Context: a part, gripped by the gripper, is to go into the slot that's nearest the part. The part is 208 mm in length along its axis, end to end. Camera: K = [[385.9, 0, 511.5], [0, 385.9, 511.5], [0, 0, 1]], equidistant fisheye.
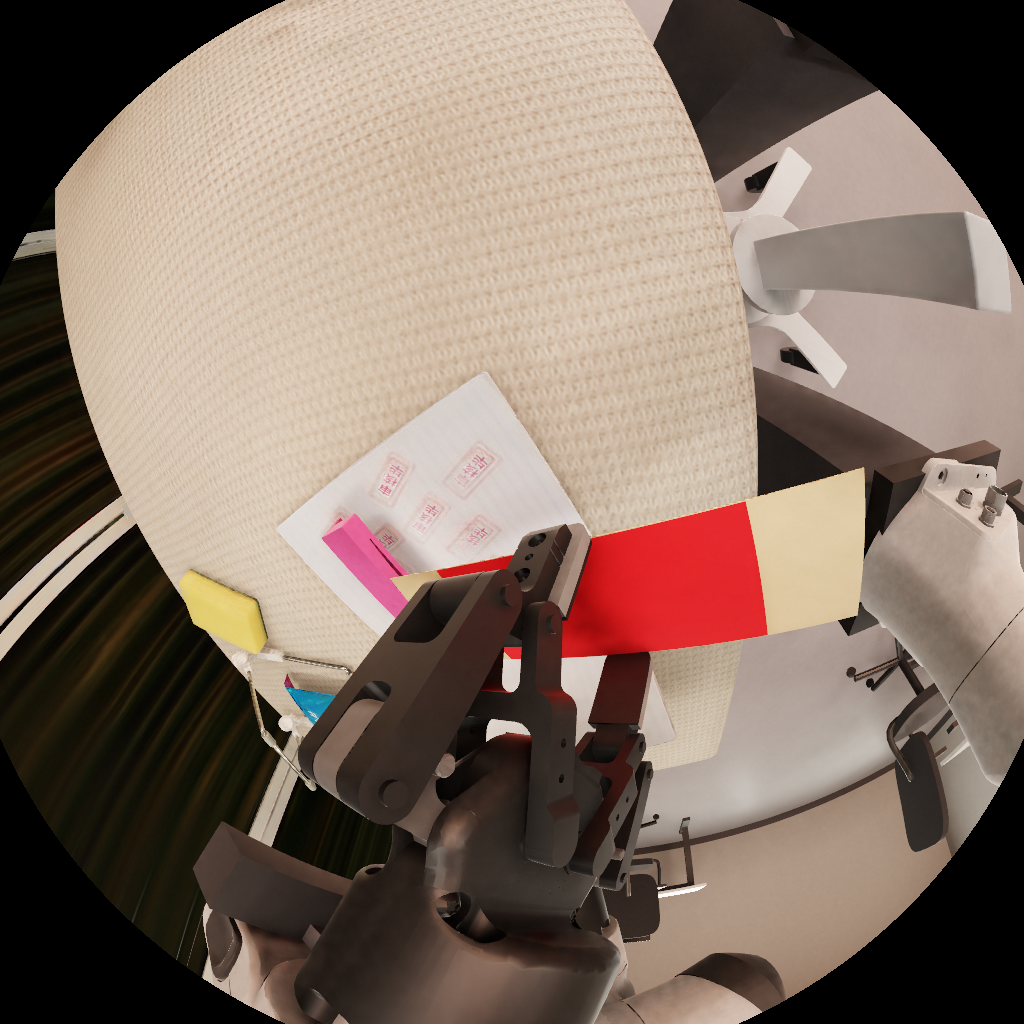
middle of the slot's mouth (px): (403, 578)
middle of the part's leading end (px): (428, 623)
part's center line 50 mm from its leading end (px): (498, 618)
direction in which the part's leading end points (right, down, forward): [-0.80, 0.23, 0.55]
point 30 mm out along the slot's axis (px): (430, 573)
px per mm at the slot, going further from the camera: 1.3
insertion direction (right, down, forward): [-0.74, 0.25, 0.63]
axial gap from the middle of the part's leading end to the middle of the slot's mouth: 37.9 mm
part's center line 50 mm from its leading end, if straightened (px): (491, 618)
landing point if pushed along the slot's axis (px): (394, 624)

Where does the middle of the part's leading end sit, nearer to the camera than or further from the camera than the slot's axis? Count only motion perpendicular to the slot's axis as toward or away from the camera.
nearer

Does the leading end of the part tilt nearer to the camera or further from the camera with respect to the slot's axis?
nearer

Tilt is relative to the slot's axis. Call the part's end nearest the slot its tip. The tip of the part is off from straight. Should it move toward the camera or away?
away

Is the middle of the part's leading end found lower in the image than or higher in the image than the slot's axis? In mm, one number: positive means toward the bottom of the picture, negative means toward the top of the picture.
28.6

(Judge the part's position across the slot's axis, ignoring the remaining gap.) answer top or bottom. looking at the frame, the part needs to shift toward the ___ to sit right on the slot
top
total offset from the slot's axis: 31.3 mm
